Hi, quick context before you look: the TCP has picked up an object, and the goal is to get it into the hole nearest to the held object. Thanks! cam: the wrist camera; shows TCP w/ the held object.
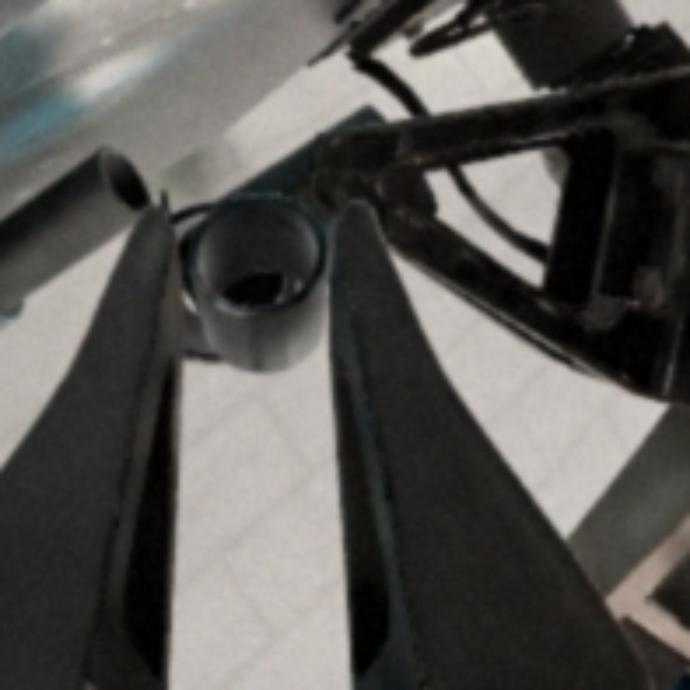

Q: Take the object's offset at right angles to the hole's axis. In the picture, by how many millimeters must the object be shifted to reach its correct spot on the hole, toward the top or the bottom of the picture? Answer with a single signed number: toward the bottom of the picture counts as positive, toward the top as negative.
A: -4.7 mm

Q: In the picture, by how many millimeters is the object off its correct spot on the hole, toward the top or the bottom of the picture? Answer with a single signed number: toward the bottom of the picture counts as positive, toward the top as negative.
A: +4.7 mm

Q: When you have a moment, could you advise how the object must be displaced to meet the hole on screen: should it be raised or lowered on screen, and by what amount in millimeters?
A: Raised, 4.7 mm

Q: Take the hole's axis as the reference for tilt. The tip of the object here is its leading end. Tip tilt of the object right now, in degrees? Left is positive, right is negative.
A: -2°

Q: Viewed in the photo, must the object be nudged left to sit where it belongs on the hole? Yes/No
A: Yes

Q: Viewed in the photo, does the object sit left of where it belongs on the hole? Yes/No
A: No

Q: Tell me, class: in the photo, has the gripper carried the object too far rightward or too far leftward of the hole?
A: It has carried it too far rightward.

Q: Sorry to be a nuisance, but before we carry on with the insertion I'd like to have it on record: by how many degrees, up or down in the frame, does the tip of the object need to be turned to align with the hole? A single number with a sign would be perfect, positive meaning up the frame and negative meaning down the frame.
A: +28°
